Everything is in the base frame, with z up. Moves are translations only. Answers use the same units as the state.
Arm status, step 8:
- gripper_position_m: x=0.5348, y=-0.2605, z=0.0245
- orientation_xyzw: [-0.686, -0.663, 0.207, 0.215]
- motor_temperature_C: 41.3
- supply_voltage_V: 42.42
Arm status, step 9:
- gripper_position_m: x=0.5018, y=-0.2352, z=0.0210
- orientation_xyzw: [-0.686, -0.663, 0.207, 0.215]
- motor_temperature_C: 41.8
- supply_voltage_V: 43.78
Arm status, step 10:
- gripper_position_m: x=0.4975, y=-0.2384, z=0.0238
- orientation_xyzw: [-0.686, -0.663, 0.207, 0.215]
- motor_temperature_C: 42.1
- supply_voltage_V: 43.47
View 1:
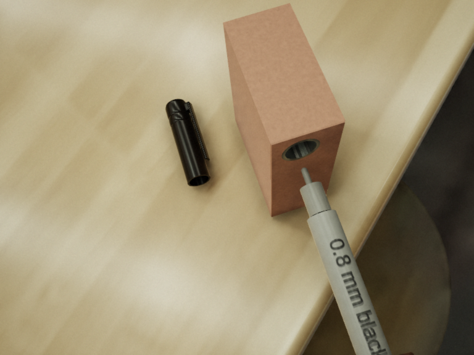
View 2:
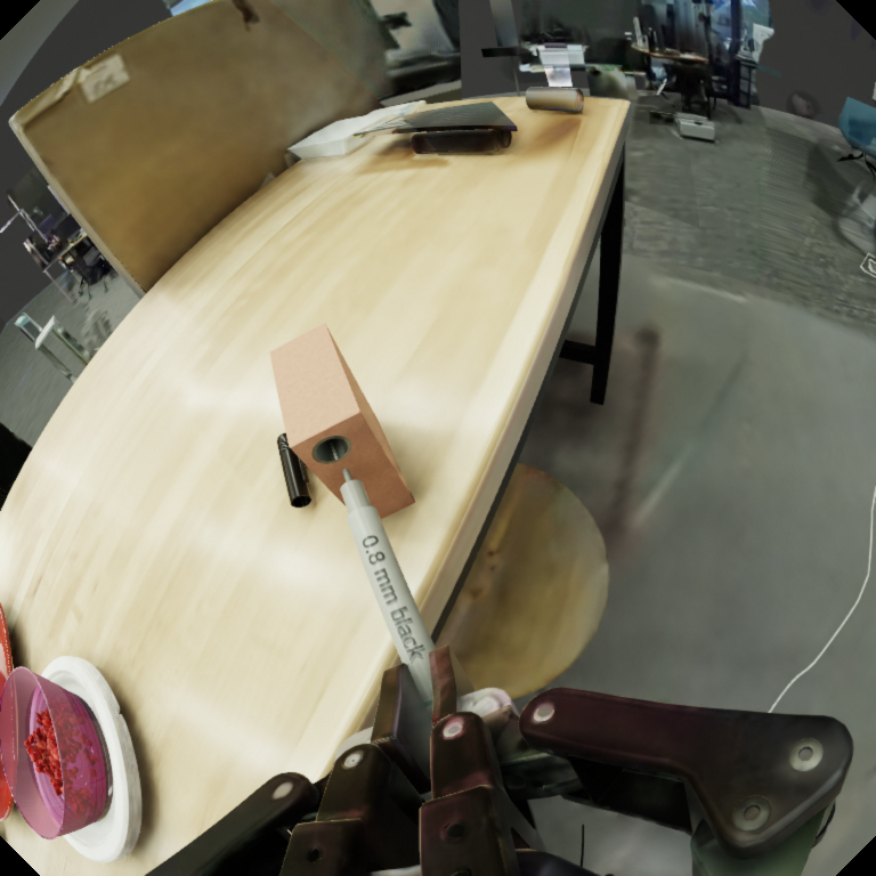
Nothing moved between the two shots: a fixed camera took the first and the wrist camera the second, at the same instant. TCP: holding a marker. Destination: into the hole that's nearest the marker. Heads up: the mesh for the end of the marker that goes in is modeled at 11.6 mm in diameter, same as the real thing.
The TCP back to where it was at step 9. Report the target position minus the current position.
x=0.0043, y=0.0032, z=-0.0028
